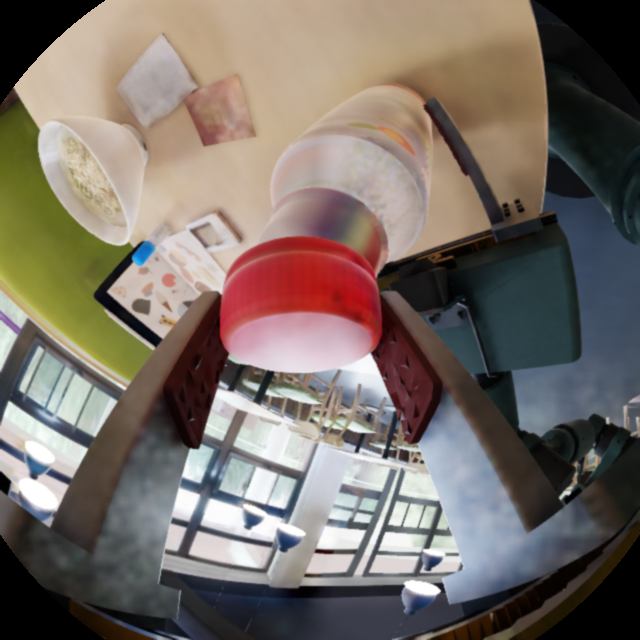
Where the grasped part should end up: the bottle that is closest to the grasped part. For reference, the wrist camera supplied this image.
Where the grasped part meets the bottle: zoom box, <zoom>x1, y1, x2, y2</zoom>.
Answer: <zoom>170, 160, 400, 390</zoom>
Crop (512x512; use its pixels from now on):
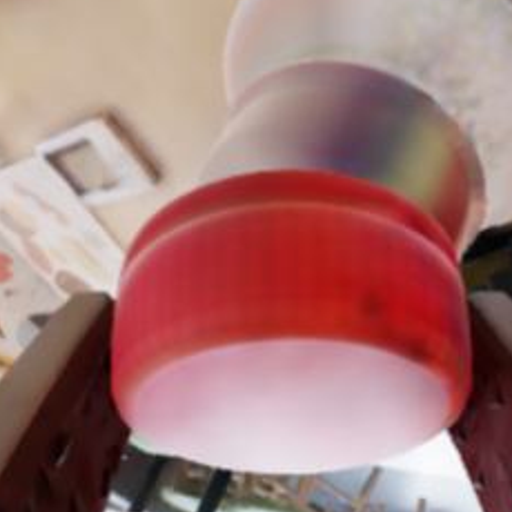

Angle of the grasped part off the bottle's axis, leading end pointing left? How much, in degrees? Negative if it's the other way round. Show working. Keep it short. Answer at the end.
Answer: Leading end at (290, 292)
10 mm back along its center line: (291, 363)
If it were straight, that would be at (258, 359)
The difference has a component of 31.9 px right
At about 8.77 px/mm, that's 31.9 / 8.77 = 3.6 mm
Its rear end leans asin(3.6 / 10) = 21° that way, so its leading end points left
Answer: 21

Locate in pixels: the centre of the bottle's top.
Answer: (317, 244)

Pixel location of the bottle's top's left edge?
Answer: (194, 186)

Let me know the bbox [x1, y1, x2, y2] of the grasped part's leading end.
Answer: [123, 167, 457, 372]

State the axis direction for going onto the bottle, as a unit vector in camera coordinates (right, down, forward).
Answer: [0.33, -0.81, 0.48]

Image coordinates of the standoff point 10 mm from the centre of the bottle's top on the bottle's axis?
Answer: (288, 303)

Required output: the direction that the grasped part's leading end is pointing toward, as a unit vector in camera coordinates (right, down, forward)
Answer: [-0.05, -0.87, 0.50]

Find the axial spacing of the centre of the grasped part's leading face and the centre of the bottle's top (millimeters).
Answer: 8.4 mm

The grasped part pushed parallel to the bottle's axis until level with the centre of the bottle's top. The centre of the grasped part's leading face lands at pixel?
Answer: (314, 243)

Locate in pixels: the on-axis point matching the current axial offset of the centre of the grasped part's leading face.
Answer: (293, 293)
